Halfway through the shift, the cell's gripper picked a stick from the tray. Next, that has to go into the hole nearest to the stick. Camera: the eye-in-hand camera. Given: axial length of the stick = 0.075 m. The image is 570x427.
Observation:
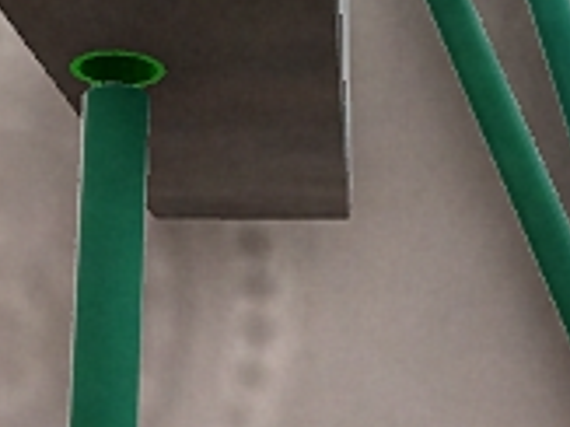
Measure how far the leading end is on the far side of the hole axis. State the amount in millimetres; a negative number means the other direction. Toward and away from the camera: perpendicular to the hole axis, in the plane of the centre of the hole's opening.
-0.4
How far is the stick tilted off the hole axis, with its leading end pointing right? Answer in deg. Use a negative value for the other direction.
-1
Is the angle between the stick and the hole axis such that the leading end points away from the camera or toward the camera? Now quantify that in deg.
5° toward
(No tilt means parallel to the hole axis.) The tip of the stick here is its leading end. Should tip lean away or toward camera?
away
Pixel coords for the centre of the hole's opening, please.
(117, 70)
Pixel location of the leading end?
(116, 91)
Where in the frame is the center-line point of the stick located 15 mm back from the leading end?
(108, 288)
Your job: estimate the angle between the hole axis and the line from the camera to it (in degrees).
68
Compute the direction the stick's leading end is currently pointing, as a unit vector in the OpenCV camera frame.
[0.04, -0.97, 0.23]
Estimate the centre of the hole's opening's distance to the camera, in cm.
8.2 cm
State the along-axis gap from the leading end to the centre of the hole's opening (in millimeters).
1.9
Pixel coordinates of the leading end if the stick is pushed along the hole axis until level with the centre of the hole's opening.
(118, 68)
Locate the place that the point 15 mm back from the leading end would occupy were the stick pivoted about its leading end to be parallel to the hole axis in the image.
(104, 285)
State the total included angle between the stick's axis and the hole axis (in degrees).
5
